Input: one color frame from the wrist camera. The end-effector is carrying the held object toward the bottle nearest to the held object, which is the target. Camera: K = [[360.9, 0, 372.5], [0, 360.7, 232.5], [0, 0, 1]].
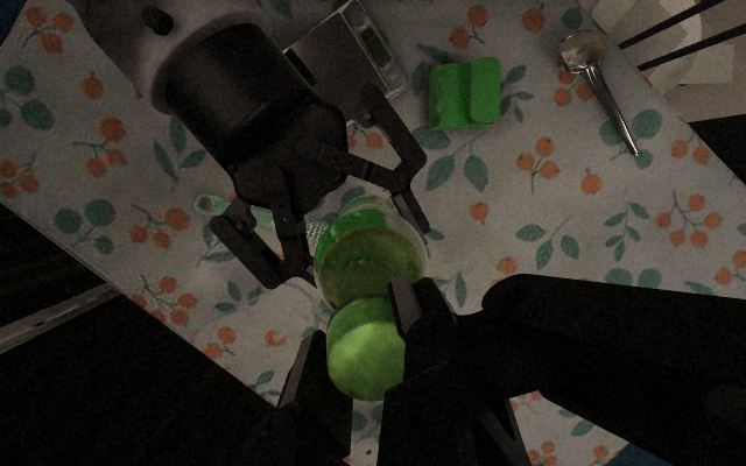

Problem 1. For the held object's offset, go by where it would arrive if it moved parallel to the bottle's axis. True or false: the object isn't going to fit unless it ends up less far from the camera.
True

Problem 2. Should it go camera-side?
Yes.

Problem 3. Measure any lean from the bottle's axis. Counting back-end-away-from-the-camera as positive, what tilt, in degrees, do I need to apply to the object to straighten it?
-10 degrees

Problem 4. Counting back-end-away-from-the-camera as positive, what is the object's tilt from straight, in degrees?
10 degrees

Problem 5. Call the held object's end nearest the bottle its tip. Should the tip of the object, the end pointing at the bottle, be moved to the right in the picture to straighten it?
Yes

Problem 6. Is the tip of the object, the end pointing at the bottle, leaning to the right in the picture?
No
